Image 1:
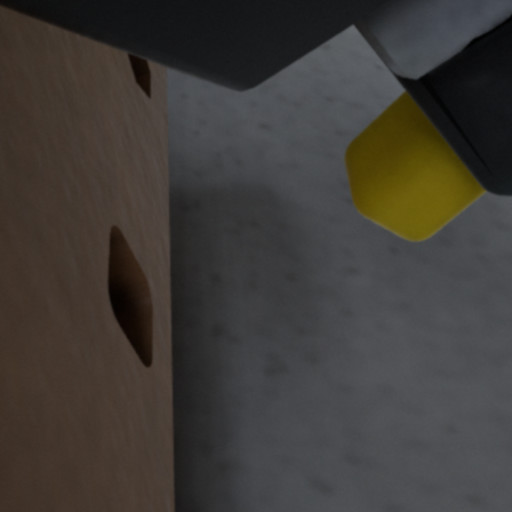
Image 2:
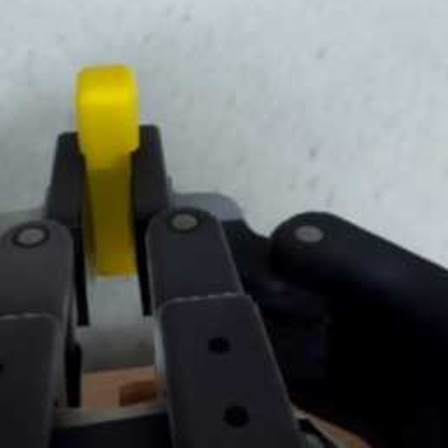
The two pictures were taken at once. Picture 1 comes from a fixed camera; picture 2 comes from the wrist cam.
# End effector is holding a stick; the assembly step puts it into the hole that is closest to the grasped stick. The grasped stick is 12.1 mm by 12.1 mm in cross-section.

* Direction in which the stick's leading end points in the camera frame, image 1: [-0.63, 0.59, 0.51]
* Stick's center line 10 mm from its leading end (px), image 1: (435, 149)
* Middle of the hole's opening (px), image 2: (149, 394)
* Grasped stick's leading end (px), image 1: (374, 202)
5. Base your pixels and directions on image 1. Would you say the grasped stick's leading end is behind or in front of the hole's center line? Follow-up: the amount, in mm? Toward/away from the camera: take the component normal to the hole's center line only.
Behind, 3 mm
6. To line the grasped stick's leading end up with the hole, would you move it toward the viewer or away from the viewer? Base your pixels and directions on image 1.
Toward
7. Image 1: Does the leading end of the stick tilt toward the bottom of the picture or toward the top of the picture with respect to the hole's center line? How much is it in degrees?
Down, 24 deg
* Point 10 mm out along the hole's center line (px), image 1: (212, 276)
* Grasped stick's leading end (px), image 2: (118, 259)
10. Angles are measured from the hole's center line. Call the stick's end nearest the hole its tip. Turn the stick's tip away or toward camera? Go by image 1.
toward
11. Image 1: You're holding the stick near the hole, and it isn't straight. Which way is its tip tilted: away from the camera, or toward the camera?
away
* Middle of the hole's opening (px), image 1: (131, 296)
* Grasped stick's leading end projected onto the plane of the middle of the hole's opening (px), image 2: (127, 397)
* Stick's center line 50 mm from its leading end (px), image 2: (105, 88)
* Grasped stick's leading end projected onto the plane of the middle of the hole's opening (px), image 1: (131, 263)
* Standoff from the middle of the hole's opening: 31 mm
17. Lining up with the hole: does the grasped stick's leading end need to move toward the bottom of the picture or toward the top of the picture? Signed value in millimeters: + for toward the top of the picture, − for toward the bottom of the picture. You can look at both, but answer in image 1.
-4
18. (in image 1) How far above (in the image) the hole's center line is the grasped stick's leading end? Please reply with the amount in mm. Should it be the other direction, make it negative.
+4
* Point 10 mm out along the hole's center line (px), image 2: (146, 348)
